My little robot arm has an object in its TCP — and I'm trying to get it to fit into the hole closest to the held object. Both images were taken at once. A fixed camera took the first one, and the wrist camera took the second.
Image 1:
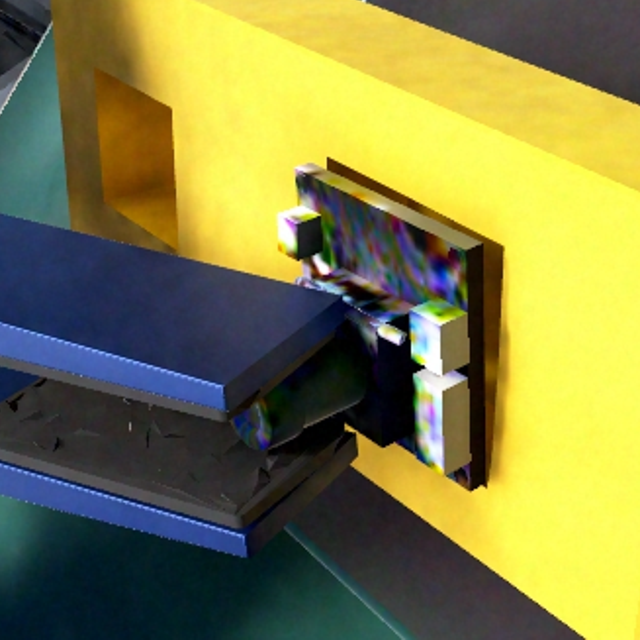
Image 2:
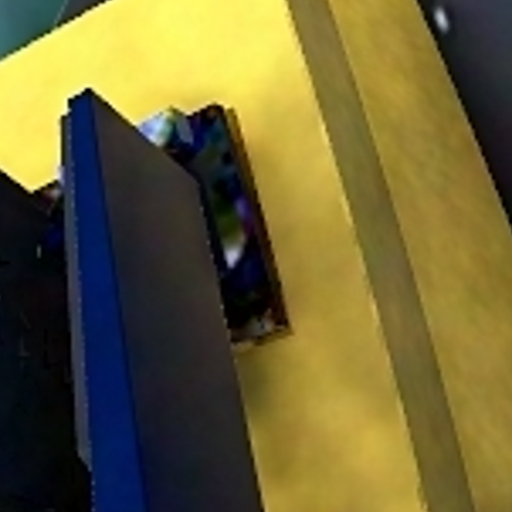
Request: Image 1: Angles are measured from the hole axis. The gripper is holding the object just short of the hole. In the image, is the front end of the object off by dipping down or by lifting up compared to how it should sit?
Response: up
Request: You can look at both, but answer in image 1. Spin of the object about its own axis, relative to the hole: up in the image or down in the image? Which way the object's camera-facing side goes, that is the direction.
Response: Up
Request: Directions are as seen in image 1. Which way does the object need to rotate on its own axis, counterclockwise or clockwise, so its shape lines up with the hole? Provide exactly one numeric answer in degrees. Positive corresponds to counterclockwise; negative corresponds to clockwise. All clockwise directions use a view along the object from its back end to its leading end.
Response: -2
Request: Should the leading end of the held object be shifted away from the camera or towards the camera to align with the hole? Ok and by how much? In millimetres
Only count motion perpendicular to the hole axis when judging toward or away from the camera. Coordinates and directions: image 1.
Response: Away, 0.2 mm
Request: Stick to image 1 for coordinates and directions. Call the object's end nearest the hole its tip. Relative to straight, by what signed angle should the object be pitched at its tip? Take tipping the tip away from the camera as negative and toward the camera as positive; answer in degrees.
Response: -2°
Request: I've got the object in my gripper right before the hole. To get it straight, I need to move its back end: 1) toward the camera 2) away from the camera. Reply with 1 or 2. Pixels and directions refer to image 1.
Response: 1
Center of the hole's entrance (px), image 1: (406, 319)
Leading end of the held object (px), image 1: (396, 319)
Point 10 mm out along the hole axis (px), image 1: (352, 340)
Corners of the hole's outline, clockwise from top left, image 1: (326, 155), (506, 247), (489, 490), (325, 378)
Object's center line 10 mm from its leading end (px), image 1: (341, 343)
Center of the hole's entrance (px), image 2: (164, 255)
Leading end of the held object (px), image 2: (156, 255)
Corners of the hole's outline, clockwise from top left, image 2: (54, 187), (233, 104), (294, 334), (96, 397)
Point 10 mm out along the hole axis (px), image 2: (130, 248)
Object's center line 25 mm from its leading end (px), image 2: (69, 236)
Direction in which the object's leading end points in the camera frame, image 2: [0.55, 0.17, 0.82]
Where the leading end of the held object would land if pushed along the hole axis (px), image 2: (162, 257)
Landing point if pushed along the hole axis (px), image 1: (405, 316)
